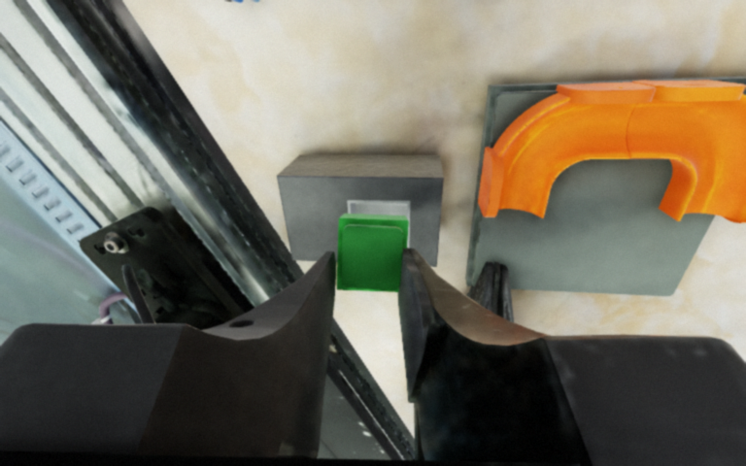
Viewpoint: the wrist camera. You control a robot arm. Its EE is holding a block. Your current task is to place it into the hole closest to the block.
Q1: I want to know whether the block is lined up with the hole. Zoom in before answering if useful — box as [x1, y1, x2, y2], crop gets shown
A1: [280, 130, 460, 310]
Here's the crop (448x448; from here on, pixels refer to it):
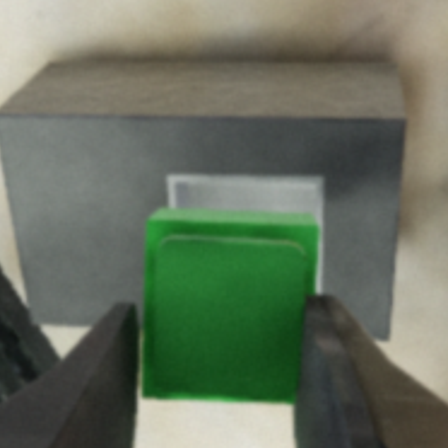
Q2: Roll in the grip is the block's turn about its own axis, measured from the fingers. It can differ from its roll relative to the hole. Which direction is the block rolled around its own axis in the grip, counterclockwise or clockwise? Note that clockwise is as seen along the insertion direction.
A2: clockwise
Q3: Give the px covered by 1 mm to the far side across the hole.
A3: 3.9
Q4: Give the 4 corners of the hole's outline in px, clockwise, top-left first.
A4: [173, 180], [316, 183], [314, 314], [183, 308]
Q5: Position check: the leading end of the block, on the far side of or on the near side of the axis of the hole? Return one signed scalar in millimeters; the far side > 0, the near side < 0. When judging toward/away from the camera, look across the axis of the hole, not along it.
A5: -3.8
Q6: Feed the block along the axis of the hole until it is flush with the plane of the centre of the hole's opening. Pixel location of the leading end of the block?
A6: [245, 233]
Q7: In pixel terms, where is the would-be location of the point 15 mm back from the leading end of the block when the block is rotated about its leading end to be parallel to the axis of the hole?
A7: [221, 334]
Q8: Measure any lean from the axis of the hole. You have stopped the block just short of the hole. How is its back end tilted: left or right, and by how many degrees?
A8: Right, 2°
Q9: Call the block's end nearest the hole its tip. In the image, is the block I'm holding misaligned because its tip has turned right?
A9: No
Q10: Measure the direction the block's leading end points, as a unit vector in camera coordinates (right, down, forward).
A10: [0.01, -0.16, 0.99]
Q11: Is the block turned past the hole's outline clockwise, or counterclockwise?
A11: clockwise
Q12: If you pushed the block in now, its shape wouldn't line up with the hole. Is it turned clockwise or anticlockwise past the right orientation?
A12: It's turned clockwise past it.
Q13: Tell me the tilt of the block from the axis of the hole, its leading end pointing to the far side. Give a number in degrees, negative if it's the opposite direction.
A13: 21
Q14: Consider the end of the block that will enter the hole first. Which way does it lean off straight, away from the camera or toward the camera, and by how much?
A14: Away from the camera, 21°
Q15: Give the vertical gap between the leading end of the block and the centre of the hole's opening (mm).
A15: 23.6
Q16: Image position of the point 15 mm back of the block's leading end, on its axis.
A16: [231, 308]
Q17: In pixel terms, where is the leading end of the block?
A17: [231, 290]
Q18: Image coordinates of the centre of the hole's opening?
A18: [246, 249]
